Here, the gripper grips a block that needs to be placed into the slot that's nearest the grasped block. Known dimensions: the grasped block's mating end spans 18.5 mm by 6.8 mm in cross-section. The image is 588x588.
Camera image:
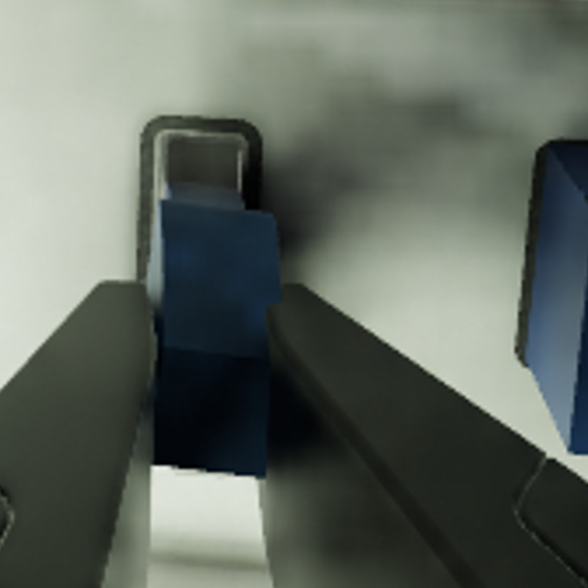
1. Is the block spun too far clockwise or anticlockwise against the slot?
clockwise

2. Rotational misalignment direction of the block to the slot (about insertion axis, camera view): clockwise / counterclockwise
clockwise

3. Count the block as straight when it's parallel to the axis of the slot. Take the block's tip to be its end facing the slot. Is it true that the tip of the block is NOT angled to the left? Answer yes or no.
no

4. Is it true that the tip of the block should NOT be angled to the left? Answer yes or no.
yes

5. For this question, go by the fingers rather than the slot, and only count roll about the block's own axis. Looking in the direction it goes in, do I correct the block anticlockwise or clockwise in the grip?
anticlockwise

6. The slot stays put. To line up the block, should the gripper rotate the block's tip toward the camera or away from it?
Rotate the tip 2° toward the camera.

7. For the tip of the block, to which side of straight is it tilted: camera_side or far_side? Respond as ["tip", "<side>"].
["tip", "far_side"]

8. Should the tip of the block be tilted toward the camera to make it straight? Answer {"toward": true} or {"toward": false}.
{"toward": true}

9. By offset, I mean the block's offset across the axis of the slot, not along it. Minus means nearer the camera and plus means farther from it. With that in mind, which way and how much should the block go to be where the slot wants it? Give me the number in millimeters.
-3.8 mm

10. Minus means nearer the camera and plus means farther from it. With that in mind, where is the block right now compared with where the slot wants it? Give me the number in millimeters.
+3.8 mm

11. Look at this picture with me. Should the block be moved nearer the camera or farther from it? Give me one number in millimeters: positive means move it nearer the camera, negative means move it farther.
+3.8 mm
